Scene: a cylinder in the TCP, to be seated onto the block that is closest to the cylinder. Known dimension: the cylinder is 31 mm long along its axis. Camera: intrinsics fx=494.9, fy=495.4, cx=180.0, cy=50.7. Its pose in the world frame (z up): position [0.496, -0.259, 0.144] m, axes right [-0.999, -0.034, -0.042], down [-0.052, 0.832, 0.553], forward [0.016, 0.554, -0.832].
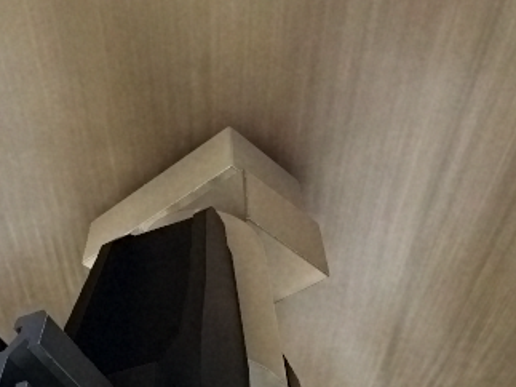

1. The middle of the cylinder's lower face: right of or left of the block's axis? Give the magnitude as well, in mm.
right, 0.4 mm

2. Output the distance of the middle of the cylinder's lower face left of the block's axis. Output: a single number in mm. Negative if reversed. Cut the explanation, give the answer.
-0.4

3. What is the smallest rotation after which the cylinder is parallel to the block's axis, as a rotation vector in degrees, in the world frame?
[-7, 1, 0]

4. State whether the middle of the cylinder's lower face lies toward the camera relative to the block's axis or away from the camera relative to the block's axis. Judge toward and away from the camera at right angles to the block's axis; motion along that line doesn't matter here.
toward

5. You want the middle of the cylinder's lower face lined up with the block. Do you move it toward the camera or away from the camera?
away
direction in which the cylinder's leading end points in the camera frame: [0.02, -0.45, 0.89]

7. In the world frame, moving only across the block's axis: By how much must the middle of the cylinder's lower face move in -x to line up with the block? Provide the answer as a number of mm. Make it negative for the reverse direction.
0.7
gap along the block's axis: 2.7 mm
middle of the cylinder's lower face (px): (201, 255)
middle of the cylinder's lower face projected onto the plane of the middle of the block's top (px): (201, 245)
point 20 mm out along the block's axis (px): (198, 386)
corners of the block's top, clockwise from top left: (80, 316), (248, 217), (332, 277), (162, 358)

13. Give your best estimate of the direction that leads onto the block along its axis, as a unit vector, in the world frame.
[0.00, 0.00, -1.00]
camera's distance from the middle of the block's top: 14.1 cm

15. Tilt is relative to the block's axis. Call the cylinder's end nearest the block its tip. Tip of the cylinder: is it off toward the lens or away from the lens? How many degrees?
Away from the lens, 7°

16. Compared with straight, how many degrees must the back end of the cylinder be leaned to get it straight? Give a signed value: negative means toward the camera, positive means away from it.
+7°
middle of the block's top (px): (199, 298)
